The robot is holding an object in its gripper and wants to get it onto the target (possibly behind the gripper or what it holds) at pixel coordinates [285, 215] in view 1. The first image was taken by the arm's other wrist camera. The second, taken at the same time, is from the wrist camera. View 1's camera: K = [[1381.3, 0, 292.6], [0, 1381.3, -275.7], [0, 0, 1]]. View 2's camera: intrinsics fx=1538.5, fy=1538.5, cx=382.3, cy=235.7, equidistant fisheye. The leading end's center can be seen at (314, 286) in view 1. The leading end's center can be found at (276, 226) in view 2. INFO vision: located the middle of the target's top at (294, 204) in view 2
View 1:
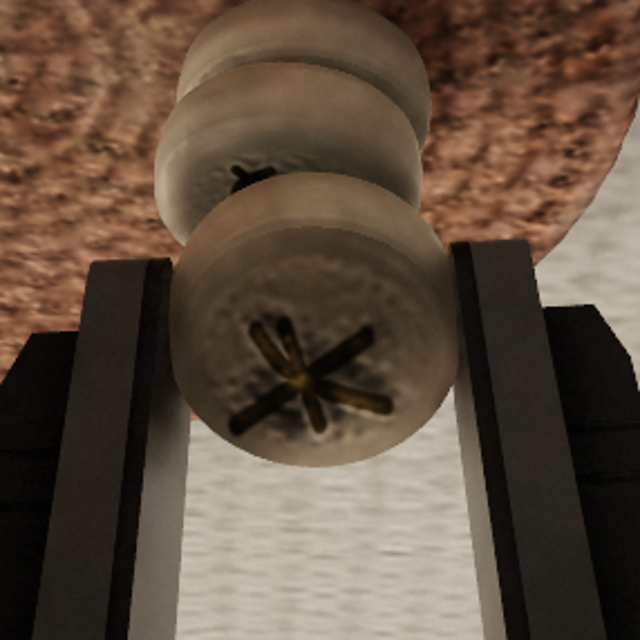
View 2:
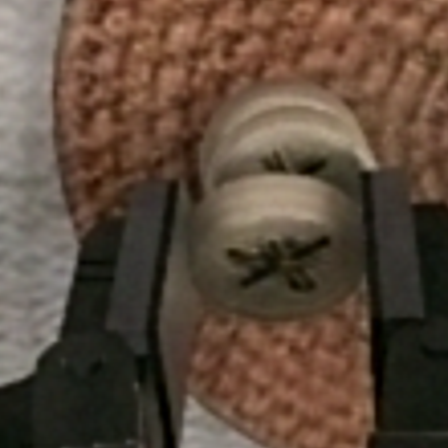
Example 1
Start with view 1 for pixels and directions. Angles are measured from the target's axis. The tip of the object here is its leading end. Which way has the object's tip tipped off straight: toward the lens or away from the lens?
Away from the lens, by 21.4°.

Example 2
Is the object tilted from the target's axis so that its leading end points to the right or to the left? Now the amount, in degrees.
Left, 1.3°

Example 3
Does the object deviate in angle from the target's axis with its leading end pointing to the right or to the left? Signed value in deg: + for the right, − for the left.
-1.3

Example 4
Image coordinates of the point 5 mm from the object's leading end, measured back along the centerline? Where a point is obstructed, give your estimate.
(314, 323)

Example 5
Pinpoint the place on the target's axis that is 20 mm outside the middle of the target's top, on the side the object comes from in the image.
(273, 422)

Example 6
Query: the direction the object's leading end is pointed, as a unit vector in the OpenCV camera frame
[0.01, -0.26, 0.97]

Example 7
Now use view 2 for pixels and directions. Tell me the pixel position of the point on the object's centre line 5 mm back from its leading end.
(276, 253)

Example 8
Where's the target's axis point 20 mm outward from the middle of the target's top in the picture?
(301, 274)

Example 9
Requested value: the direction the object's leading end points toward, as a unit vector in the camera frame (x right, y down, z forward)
[-0.05, -0.78, 0.62]

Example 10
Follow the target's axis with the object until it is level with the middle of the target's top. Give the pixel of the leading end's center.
(274, 202)

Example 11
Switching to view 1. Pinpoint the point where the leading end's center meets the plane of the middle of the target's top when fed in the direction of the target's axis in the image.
(316, 219)
